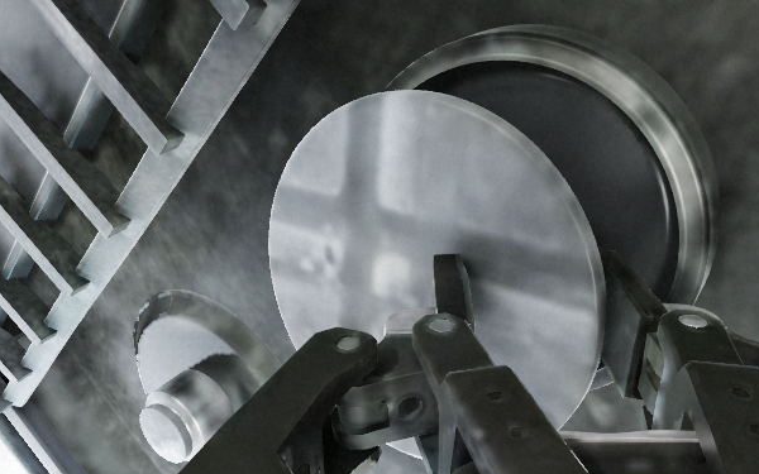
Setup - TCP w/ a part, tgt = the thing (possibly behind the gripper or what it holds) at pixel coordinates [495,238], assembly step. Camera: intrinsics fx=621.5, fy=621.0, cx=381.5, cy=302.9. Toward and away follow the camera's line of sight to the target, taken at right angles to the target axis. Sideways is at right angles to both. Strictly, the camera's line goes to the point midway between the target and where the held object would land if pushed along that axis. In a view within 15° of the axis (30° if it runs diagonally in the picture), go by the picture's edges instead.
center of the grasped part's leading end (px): x=416, y=289
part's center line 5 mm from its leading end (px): x=406, y=294
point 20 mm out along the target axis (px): x=469, y=261
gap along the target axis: 34.7 mm
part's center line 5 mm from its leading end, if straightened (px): x=407, y=295
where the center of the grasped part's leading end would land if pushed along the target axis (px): x=466, y=248
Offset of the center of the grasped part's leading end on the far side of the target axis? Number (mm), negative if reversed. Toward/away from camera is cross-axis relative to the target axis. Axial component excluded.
10.7
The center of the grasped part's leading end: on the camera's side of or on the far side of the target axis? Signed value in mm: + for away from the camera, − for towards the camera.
10.7
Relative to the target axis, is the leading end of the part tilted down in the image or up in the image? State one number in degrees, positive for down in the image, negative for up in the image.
6
